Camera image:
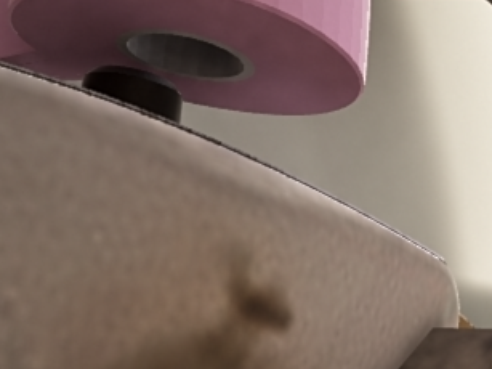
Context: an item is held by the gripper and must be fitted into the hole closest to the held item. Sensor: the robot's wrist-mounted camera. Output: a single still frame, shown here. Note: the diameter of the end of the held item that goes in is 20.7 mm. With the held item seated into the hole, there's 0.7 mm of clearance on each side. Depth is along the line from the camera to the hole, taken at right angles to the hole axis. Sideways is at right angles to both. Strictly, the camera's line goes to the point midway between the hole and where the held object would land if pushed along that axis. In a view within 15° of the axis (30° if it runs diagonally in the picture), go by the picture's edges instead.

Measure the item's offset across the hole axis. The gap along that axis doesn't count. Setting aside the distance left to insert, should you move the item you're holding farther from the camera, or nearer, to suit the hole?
Nearer

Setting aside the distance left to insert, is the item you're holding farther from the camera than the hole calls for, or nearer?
Farther

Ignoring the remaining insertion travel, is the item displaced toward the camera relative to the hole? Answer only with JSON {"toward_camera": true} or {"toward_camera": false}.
{"toward_camera": false}

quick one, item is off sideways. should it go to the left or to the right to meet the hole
to the right

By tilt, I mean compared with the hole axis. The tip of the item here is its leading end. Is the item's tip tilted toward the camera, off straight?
Yes.

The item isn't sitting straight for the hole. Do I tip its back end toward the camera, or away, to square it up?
Toward

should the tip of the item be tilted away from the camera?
yes
